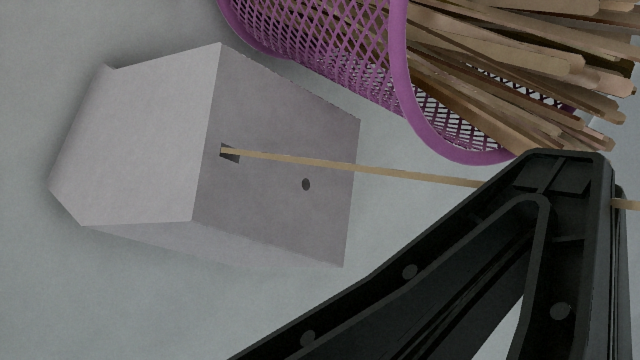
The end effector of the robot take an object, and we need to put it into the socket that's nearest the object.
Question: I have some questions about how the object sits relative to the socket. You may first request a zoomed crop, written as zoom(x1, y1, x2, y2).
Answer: zoom(130, 10, 350, 230)
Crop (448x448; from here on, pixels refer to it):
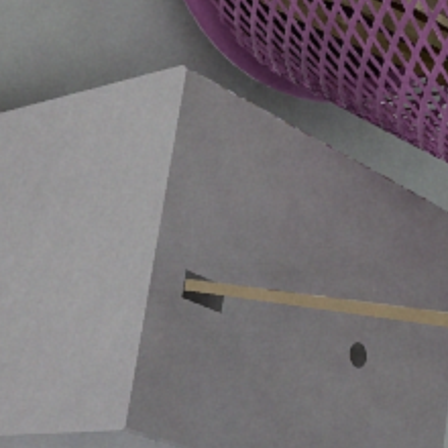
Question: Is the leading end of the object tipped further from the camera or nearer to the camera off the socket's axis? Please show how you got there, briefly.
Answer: Leading end at (194, 285)
30 mm back along its center line: (349, 306)
If it were straight, that would be at (379, 261)
The difference has a component of 29.6 px nearer to the camera
At about 5.87 px/mm, that's 29.6 / 5.87 = 5.0 mm
Its rear end leans asin(5.0 / 30) = 10° that way, so its leading end points further from the camera
Answer: Further
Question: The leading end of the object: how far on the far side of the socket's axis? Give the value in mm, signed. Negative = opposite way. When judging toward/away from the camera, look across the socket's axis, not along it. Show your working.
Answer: Leading end at (194, 285), socket at (203, 291)
Gap along the axis ≈ 5.7 mm
Pushed straight in, it lands at (163, 289)
Its miss has a component of 39.7 px nearer to the camera
Scale that way ≈ 5.76 px/mm
Offset = 39.7 / 5.76 = 6.9 mm
Answer: -6.9
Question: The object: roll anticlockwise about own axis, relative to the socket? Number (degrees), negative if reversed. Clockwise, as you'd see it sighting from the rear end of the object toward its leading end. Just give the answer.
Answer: 13
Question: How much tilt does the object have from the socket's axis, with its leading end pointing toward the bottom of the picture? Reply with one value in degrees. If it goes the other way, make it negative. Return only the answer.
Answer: -9
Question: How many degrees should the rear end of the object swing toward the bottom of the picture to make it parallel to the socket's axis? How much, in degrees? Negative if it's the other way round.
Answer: -9
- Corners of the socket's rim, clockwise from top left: (186, 269), (225, 286), (221, 313), (181, 297)
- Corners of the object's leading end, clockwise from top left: (179, 278), (210, 281), (209, 291), (177, 289)
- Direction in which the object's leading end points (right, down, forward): [-0.66, -0.11, 0.74]
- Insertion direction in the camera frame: [-0.77, 0.06, 0.64]
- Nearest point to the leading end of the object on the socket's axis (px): (234, 287)
